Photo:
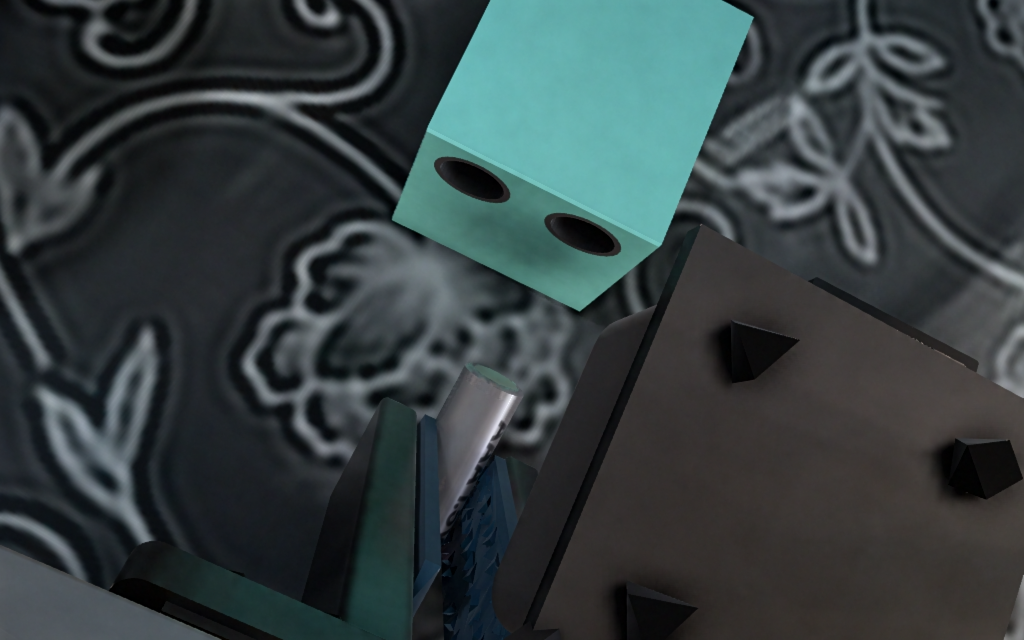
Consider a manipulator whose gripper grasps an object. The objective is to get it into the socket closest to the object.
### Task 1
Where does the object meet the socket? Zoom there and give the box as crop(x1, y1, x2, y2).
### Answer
crop(310, 110, 700, 500)
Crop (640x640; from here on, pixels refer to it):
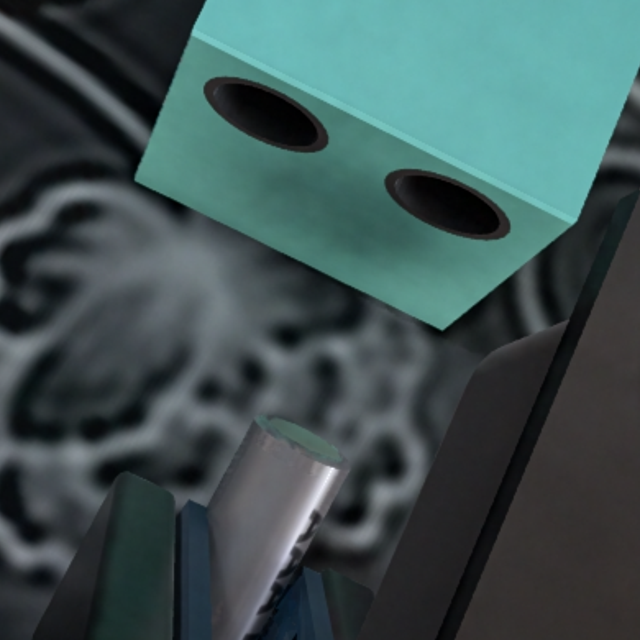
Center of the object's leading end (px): (306, 436)
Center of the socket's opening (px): (447, 205)
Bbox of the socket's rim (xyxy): [395, 175, 499, 234]
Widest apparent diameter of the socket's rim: 113 px
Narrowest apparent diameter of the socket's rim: 43 px
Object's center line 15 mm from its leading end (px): (232, 572)
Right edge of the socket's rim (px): (498, 227)
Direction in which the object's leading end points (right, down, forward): [0.47, -0.87, -0.13]

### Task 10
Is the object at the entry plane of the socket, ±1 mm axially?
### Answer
No
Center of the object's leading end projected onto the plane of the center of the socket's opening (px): (417, 181)
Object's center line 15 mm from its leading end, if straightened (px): (242, 581)

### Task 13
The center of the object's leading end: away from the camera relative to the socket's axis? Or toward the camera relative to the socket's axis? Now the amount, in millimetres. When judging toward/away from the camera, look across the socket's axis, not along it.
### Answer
Toward, 2.6 mm

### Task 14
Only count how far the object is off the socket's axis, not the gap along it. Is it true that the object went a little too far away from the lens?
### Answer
No

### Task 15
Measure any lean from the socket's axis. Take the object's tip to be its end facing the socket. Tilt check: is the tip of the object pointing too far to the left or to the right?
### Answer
right

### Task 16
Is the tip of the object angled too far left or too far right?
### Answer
Too far right

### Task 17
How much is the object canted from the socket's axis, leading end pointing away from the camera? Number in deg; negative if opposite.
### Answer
-25

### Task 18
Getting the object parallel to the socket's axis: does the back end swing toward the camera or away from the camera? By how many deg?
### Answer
Toward, 25 deg
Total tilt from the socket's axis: 25 deg
